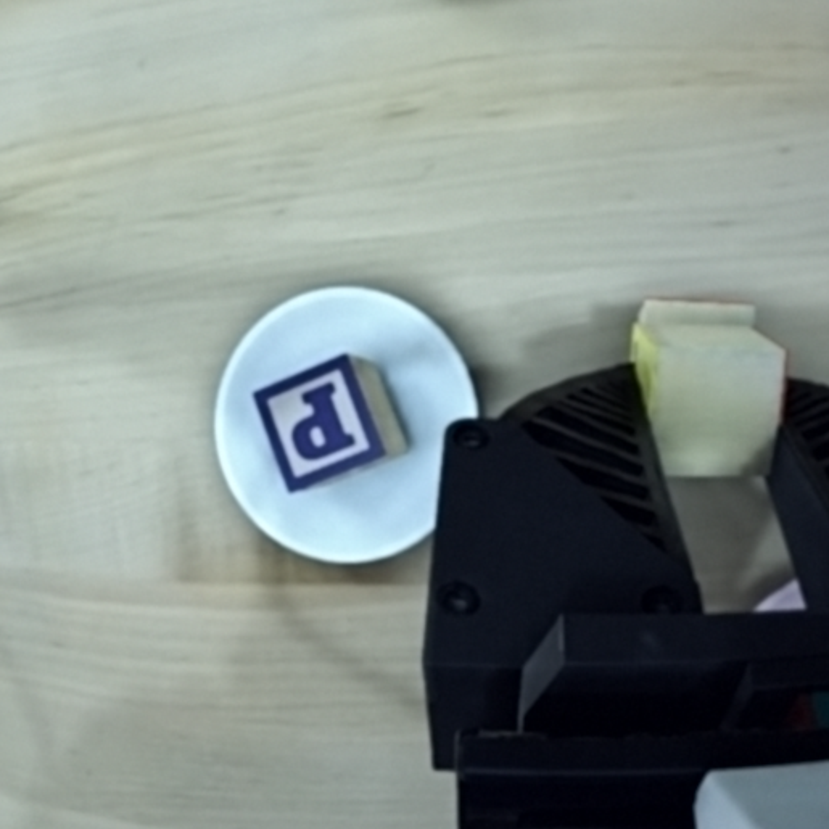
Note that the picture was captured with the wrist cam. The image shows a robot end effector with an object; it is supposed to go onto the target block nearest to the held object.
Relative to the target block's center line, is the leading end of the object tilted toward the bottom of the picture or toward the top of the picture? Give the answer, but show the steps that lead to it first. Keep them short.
Leading end at (689, 381)
20 mm back along its center line: (707, 403)
If it were straight, that would be at (699, 376)
The difference has a component of 26.2 px toward the bottom of the picture
At about 4.41 px/mm, that's 26.2 / 4.41 = 5.9 mm
Its tail end leans asin(5.9 / 20) = 17° that way, so its leading end points toward the top of the picture
=> Up
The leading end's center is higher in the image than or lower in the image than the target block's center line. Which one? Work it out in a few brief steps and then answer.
Leading end at (689, 381), target block at (698, 357)
Gap along the axis ≈ 6.4 mm
Pushed straight on, it lands at (686, 383)
Its miss has a component of 25.7 px toward the bottom of the picture
Scale that way ≈ 3.88 px/mm
Offset = 25.7 / 3.88 = 6.6 mm
=> Lower
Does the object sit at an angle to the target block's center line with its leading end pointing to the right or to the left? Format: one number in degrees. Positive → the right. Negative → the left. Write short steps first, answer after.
Leading end at (689, 381)
20 mm back along its center line: (707, 403)
If it were straight, that would be at (699, 376)
The difference has a component of 8.2 px to the right
At about 4.36 px/mm, that's 8.2 / 4.36 = 1.9 mm
Its tail end leans asin(1.9 / 20) = 5° that way, so its leading end points to the left
=> -5
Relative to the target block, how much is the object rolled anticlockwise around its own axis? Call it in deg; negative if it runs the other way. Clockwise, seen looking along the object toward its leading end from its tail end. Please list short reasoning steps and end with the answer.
Across its leading end, its midline runs from (630, 380) to (747, 382)
Matched to the target block, that would run from (630, 379) to (746, 383)
So it's rolled about 1° anticlockwise
=> +1
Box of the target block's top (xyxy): [639, 295, 755, 418]
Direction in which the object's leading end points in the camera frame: [-0.03, -0.14, 0.99]
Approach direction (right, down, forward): [0.06, 0.16, 0.98]
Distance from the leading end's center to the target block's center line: 7.4 mm
